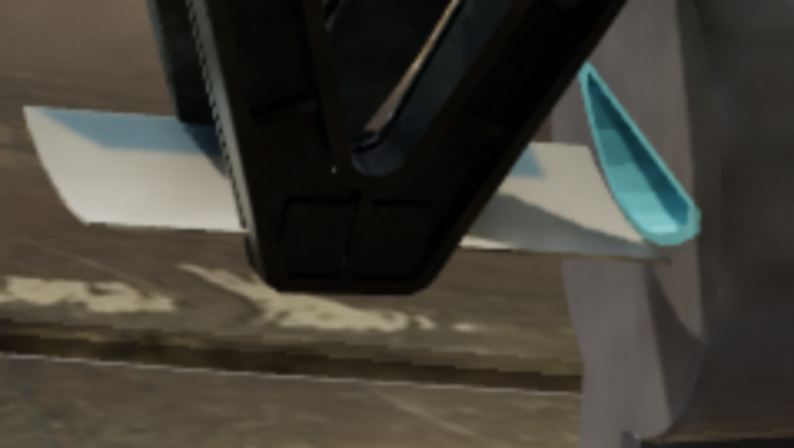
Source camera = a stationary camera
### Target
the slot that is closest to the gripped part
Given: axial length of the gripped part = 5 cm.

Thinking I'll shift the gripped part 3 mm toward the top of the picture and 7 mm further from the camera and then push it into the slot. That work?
No. Swing the gripped part's rear end 5.7° toward the bottom of the picture and 2.9° further from the camera, pivoting on its leading end. Then make that move, and slide it straight in.
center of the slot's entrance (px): (633, 175)
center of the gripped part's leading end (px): (626, 212)
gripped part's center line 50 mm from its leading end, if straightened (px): (44, 235)
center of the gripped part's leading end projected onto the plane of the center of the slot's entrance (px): (663, 210)
